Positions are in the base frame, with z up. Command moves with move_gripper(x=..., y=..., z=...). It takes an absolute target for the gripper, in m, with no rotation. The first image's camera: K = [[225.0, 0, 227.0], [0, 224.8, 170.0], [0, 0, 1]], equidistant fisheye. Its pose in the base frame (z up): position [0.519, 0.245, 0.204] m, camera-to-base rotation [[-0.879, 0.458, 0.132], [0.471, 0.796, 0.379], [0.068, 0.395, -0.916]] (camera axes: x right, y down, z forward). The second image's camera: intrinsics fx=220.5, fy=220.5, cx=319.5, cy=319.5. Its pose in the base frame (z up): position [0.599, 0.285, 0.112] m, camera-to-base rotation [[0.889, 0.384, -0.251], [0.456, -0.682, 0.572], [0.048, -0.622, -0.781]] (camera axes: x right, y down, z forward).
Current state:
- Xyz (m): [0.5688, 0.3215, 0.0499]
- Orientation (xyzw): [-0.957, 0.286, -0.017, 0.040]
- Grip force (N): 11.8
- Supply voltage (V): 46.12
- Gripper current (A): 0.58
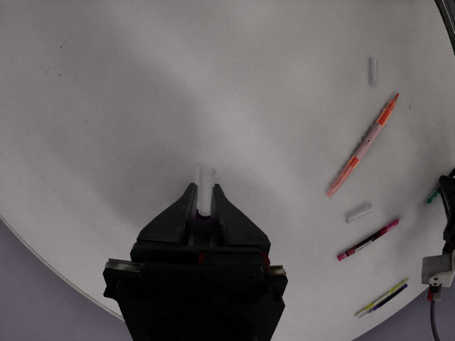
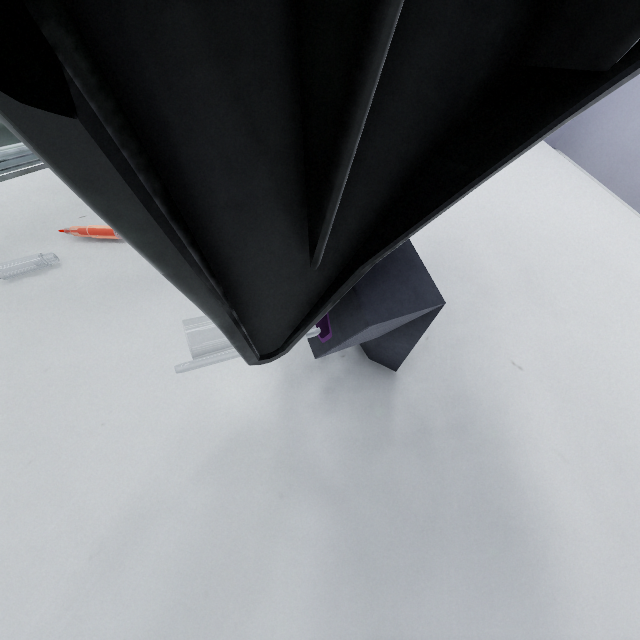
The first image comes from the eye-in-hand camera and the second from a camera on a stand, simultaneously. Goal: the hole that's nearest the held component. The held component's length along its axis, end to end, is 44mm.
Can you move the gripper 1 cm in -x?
move_gripper(x=0.5588, y=0.3215, z=0.0499)
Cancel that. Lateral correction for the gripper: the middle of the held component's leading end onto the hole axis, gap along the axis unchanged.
move_gripper(x=0.5693, y=0.3214, z=0.0505)
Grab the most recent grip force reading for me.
11.8 N
